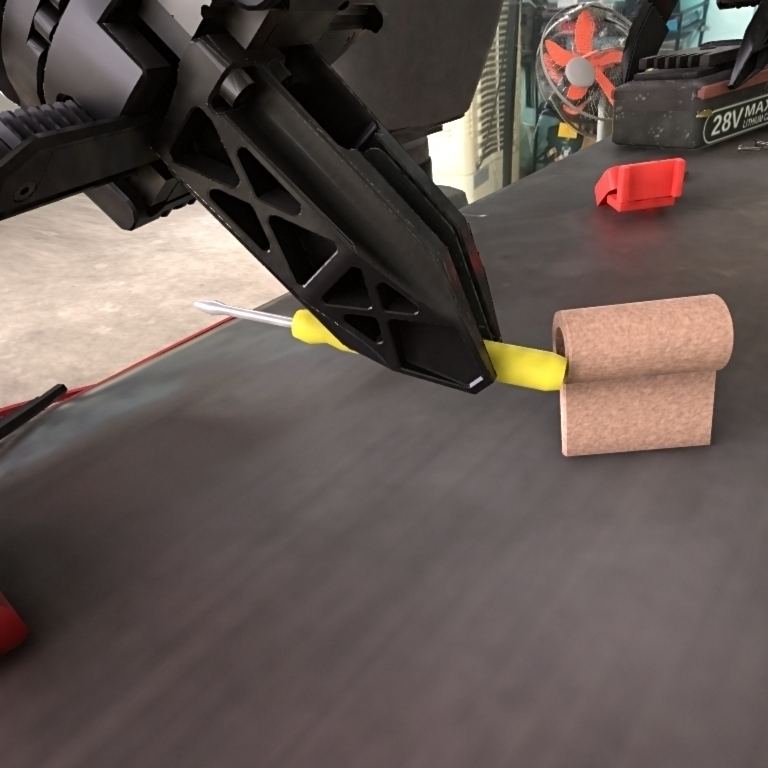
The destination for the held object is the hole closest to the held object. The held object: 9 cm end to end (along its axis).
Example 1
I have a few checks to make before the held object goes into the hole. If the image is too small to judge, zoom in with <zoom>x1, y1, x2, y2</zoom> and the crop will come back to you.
<zoom>460, 300, 630, 470</zoom>
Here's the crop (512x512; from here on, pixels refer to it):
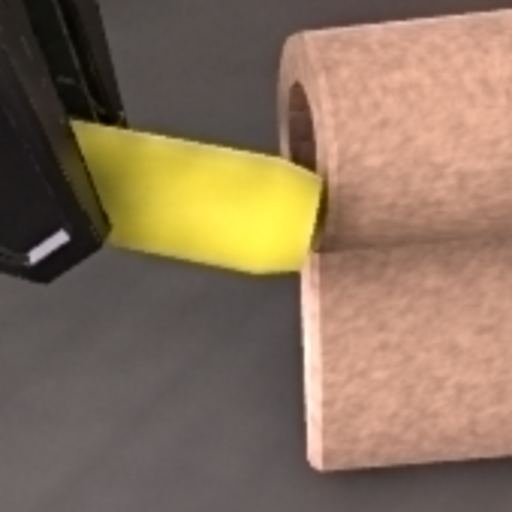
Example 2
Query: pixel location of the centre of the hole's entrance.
(301, 144)
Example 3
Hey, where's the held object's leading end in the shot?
(311, 224)
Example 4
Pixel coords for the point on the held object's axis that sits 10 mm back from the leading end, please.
(169, 197)
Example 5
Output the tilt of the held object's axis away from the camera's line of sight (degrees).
87 degrees
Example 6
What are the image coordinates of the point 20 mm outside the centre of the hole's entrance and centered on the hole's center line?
(33, 171)
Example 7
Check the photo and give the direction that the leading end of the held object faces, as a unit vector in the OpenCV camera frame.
[0.95, 0.20, -0.24]
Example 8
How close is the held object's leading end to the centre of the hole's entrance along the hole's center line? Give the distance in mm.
1.3 mm
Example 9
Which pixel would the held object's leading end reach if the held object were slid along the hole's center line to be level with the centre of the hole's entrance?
(331, 222)
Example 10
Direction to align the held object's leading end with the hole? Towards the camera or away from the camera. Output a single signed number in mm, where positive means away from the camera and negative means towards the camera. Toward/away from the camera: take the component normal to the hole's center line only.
7.2
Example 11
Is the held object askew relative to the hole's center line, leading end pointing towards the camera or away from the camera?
towards
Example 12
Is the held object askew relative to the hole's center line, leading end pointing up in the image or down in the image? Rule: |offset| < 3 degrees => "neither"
down
